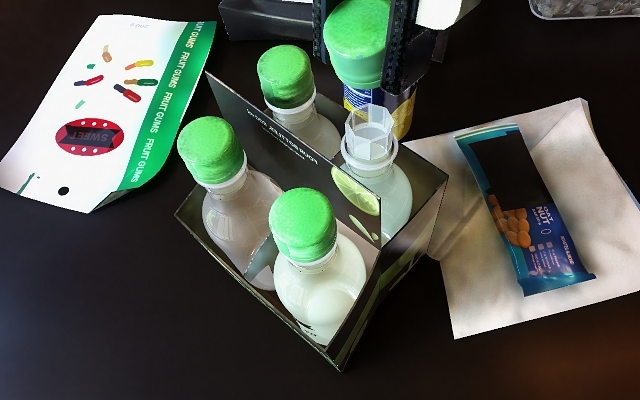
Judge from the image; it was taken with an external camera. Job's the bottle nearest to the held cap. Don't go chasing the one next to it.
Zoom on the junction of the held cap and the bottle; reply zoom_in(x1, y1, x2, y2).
zoom_in(260, 0, 480, 220)
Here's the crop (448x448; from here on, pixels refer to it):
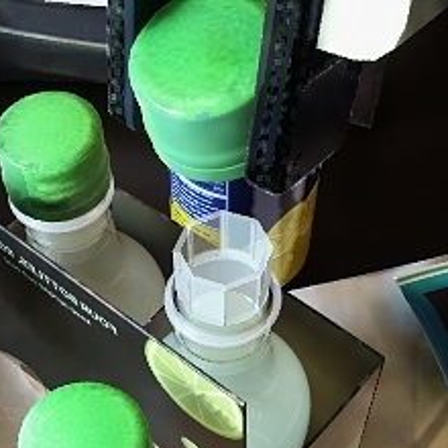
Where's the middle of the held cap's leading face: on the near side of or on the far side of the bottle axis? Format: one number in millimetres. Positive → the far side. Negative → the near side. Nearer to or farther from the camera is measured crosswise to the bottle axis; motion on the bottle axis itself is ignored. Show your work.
Bottom at [223, 117], bottle at [223, 249]
Gap along the axis ≈ 36.4 mm
Pushed straight on, it lands at [222, 247]
Its miss has a component of 1.7 px to the far side
Scale that way ≈ 3.88 px/mm
Offset = 1.7 / 3.88 = 0.4 mm
=> 0.4
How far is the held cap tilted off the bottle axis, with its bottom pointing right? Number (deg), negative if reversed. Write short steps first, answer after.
Bottom at [223, 117]
10 mm back along its center line: [213, 79]
If it were straight, that would be at [224, 71]
The difference has a component of 10.9 px left
At about 6.2 px/mm, that's 10.9 / 6.2 = 1.8 mm
Its upper end leans asin(1.8 / 10) = 10° that way, so its bottom points right
=> 10
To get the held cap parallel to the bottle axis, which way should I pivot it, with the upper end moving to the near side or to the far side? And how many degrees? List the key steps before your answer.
Bottom at [223, 117]
10 mm back along its center line: [213, 79]
If it were straight, that would be at [224, 71]
The difference has a component of 6.5 px to the near side
At about 4.45 px/mm, that's 6.5 / 4.45 = 1.5 mm
Its upper end leans asin(1.5 / 10) = 9° that way, so its bottom points to the far side
=> far side, 9°
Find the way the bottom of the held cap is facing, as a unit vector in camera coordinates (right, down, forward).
[0.28, 0.31, 0.91]
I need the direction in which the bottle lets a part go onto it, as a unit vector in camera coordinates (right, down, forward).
[0.10, 0.46, 0.89]
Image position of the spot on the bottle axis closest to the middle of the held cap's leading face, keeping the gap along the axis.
[224, 119]
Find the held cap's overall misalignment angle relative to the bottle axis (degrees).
13°
